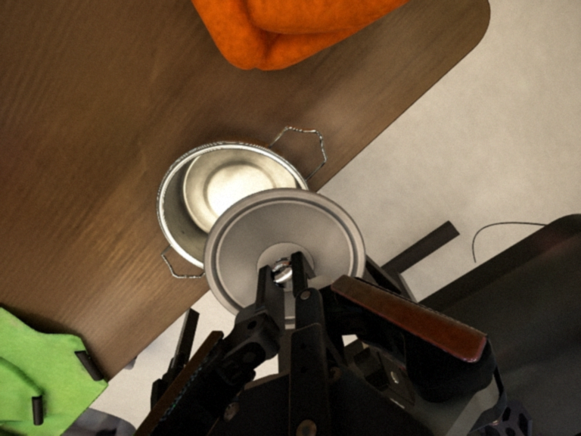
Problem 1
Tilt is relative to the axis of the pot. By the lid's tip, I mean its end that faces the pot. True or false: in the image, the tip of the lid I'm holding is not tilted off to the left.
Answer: True
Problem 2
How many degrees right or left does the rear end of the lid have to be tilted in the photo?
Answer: 1.9° right.
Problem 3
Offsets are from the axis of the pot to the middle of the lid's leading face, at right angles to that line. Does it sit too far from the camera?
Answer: Yes.
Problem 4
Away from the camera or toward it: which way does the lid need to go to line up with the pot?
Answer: toward
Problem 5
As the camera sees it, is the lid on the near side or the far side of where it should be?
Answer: the far side
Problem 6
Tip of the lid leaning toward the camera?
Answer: No
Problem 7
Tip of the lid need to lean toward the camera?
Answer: Yes
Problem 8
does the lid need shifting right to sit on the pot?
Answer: no
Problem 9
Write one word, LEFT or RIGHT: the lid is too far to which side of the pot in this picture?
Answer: RIGHT
